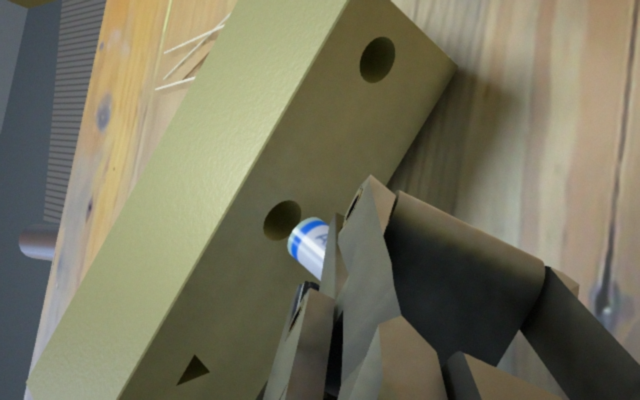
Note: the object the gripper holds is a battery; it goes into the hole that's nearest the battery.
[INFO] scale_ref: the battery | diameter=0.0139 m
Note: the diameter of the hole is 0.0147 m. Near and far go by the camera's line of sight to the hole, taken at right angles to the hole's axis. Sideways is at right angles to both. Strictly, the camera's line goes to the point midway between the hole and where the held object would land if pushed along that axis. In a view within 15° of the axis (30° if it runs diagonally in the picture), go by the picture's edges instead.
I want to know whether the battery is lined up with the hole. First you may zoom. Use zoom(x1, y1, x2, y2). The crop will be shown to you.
zoom(210, 140, 330, 260)
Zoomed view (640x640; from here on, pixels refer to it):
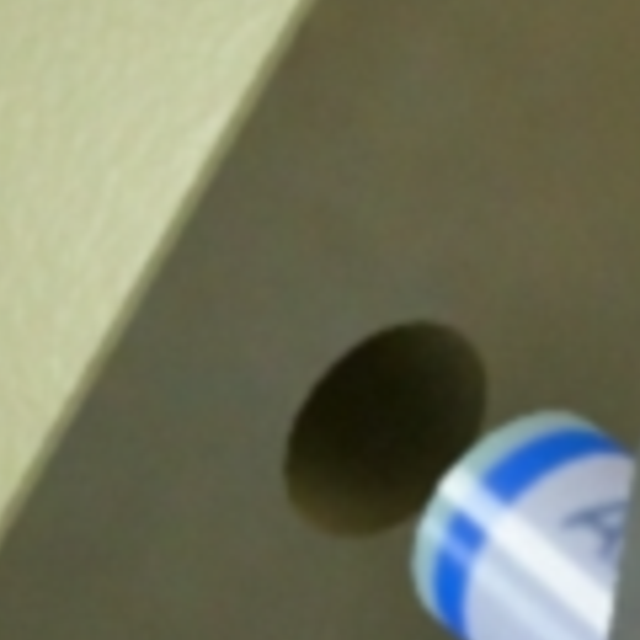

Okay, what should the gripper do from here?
Shift the battery 0.7 mm toward the bottom of the picture and 3.2 mm further from the camera. Then push it straight in.

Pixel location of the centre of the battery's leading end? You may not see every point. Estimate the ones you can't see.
(508, 515)

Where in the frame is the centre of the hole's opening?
(387, 431)

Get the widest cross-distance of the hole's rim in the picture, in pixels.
246 px

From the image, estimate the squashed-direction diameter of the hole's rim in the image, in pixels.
166 px

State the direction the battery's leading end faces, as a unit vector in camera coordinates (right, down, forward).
[-0.61, -0.46, 0.65]

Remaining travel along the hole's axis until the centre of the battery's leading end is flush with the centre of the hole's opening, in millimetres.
14.3 mm

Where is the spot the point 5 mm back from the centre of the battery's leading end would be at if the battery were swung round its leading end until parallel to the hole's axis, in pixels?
(561, 559)
